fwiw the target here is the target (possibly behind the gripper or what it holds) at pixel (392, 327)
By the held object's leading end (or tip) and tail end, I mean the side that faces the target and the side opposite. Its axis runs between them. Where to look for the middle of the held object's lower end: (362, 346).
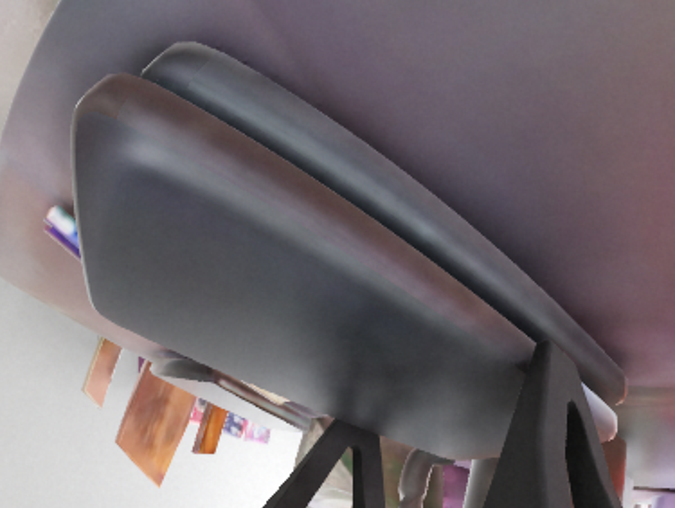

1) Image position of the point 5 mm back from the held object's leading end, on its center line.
(359, 361)
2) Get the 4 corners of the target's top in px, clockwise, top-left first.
(140, 53), (632, 406), (473, 417), (114, 250)
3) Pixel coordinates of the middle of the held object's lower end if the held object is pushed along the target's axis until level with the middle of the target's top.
(369, 322)
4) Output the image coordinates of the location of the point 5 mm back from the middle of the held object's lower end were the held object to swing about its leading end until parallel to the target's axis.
(358, 362)
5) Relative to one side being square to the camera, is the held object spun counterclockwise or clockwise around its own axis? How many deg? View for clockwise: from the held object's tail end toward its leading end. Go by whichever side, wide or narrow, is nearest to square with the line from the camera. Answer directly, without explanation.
clockwise, 30 degrees
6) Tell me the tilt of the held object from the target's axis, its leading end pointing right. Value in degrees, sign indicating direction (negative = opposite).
-2
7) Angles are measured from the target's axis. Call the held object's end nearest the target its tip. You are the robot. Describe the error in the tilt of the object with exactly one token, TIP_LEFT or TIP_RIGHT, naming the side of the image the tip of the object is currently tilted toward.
TIP_LEFT
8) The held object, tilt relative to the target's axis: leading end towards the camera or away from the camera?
away
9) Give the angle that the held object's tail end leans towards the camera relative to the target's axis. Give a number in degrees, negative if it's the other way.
7
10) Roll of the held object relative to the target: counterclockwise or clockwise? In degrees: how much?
0 degrees
